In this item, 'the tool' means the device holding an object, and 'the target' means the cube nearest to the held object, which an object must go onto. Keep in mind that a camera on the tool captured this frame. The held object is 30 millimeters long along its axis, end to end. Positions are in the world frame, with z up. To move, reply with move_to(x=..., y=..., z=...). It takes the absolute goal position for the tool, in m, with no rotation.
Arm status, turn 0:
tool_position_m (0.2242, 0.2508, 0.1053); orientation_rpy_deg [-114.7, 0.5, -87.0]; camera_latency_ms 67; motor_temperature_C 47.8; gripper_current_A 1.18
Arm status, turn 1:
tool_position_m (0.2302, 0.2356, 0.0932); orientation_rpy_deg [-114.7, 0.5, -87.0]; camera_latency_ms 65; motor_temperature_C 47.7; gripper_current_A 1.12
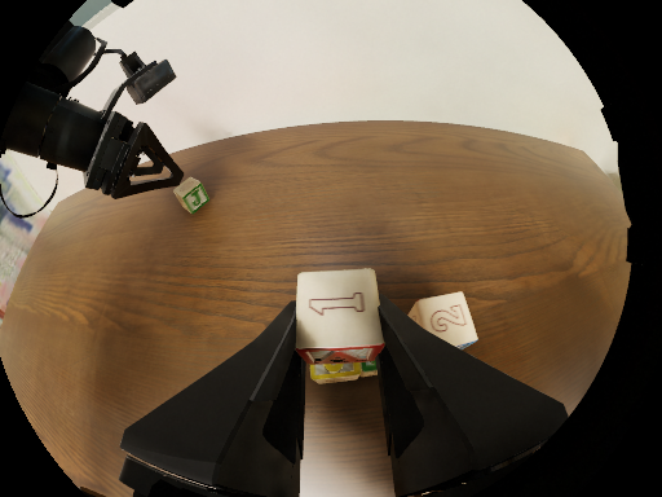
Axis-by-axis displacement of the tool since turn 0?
(0.0060, -0.0152, -0.0121)

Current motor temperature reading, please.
47.7 C

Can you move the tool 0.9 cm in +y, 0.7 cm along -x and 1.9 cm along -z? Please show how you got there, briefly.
Now at (0.2302, 0.2356, 0.0932)
Move by (-0.0070, 0.0090, -0.0190)
x: 0.2302 - 0.0070 = 0.2232
y: 0.2356 + 0.0090 = 0.2446
z: 0.0932 - 0.0190 = 0.0742
So: move_to(x=0.2232, y=0.2446, z=0.0742)
